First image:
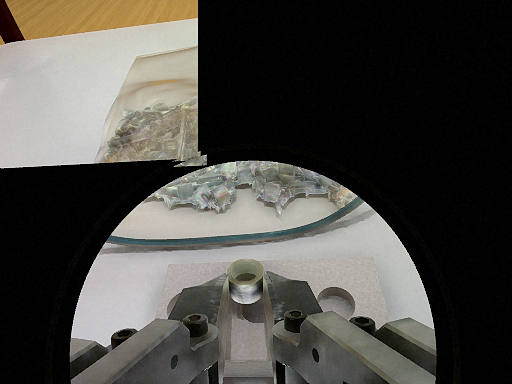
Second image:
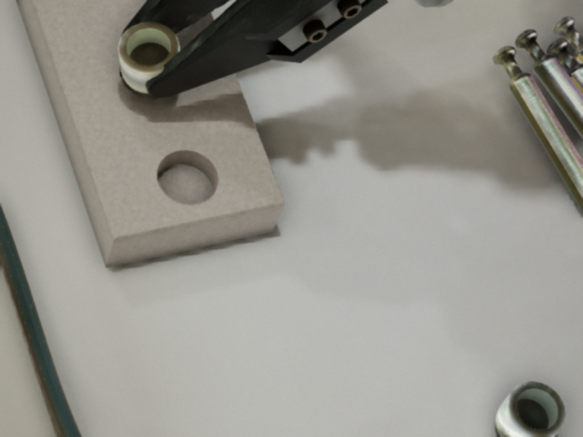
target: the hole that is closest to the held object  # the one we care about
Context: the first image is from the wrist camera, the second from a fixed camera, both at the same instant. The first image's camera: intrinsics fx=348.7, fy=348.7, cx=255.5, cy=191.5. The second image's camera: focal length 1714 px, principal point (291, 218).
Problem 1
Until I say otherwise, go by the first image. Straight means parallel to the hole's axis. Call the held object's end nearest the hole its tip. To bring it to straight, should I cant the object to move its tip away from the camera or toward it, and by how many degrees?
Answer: Tip away from the camera, 11°
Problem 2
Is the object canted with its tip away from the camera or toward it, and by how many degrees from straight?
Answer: Tip toward the camera, 11°
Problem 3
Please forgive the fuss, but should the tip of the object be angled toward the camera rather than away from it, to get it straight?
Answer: No
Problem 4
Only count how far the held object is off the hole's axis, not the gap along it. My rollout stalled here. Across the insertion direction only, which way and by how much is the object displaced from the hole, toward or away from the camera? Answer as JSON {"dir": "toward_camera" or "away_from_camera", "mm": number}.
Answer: {"dir": "away_from_camera", "mm": 2.9}
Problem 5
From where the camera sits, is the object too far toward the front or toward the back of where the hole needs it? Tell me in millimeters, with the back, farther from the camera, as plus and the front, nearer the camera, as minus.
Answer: +2.9 mm
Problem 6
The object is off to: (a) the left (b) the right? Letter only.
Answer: a
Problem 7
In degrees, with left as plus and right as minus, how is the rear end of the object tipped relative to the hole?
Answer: -4°
